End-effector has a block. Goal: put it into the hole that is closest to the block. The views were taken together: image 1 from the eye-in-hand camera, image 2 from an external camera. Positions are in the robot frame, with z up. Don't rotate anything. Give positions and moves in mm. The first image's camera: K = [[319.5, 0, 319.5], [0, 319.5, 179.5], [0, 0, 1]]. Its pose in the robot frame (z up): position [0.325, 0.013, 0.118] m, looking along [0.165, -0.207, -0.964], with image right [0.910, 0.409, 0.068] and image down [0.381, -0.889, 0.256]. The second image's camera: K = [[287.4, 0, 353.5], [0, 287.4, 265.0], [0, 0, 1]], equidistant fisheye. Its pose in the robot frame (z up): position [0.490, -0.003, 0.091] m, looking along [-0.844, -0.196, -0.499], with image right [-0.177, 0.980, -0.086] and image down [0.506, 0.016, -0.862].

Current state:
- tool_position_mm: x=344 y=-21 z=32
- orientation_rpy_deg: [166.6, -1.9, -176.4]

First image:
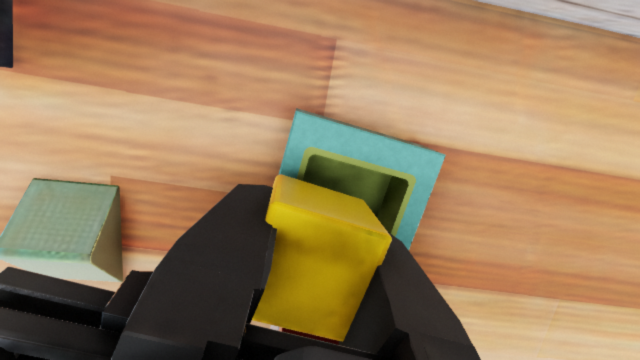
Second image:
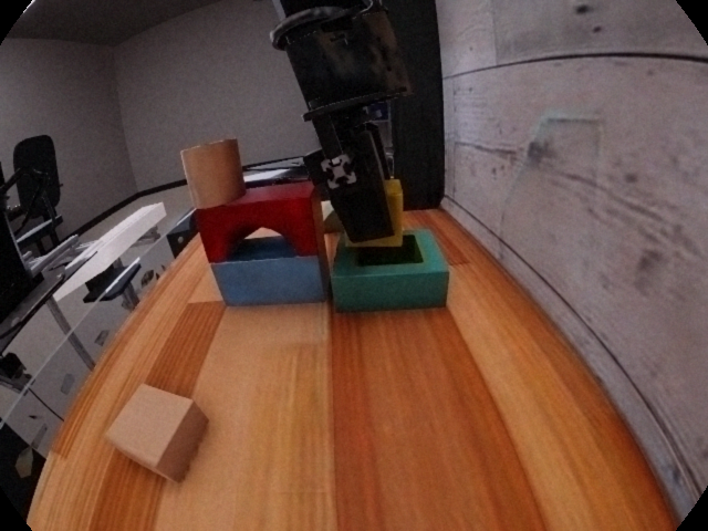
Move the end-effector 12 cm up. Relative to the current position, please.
x=0 y=0 z=120
